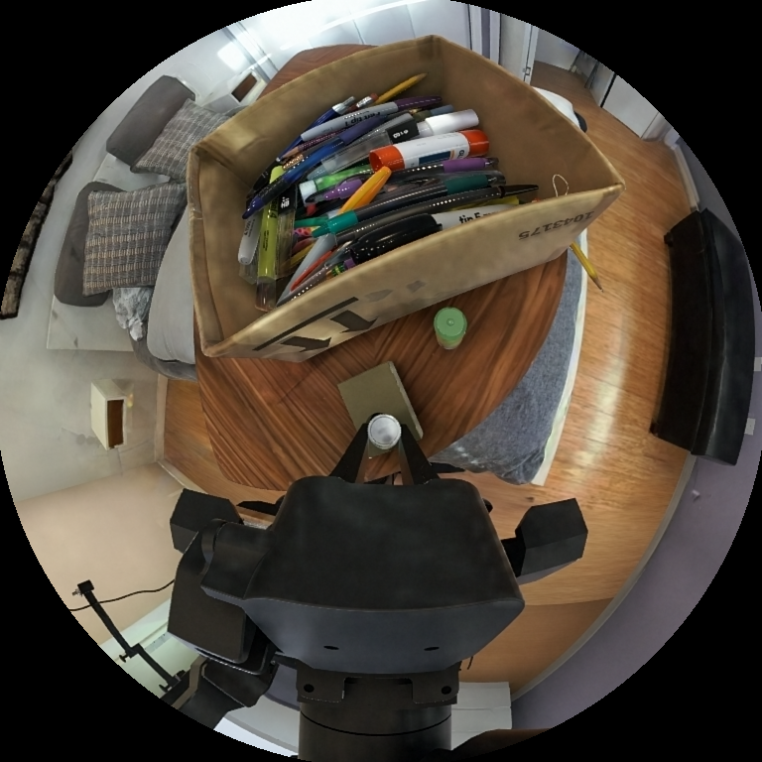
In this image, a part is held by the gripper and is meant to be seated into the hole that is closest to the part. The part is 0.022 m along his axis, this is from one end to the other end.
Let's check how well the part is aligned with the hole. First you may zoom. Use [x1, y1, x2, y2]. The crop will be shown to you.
[330, 380, 430, 480]
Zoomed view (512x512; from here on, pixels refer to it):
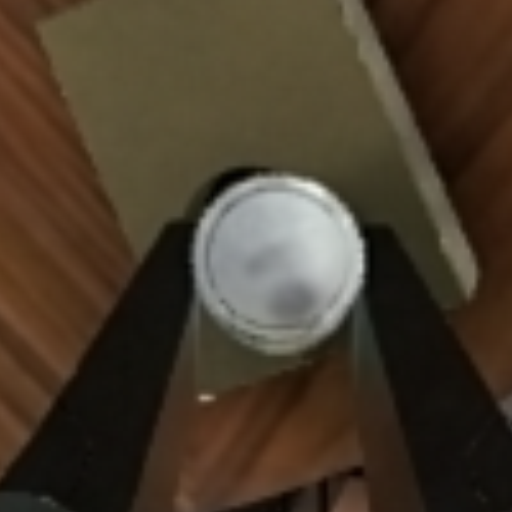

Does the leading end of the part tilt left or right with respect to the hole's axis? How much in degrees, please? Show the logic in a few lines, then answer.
Leading end at [278, 280]
20 mm back along its center line: [280, 262]
If it were straight, that would be at [242, 322]
The difference has a component of 35.2 px right
At about 8.73 px/mm, that's 35.2 / 8.73 = 4.0 mm
Its back end leans asin(4.0 / 20) = 12° that way, so its leading end points left
So: Left, 12 deg

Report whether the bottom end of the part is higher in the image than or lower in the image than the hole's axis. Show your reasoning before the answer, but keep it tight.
Leading end at [278, 280], hole at [252, 241]
Gap along the axis ≈ 13.9 mm
Pushed straight in, it lands at [299, 256]
Its miss has a component of 13.0 px down in the image
Scale that way ≈ 7.05 px/mm
Offset = 13.0 / 7.05 = 1.8 mm
So: Lower

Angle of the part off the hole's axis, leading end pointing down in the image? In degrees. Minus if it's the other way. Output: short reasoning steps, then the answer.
Leading end at [278, 280]
20 mm back along its center line: [280, 262]
If it were straight, that would be at [242, 322]
The difference has a component of 58.8 px up in the image
At about 8.49 px/mm, that's 58.8 / 8.49 = 6.9 mm
Its back end leans asin(6.9 / 20) = 20° that way, so its leading end points down in the image
So: 20

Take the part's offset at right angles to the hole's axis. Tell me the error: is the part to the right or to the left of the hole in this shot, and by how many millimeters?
To the right, 6.4 millimeters

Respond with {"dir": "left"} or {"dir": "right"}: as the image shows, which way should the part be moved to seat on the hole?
{"dir": "left"}
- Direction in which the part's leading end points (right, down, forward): [0.00, 0.30, 0.95]
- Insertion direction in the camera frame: [0.21, -0.04, 0.98]
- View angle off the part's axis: 6 deg
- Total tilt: 24 deg
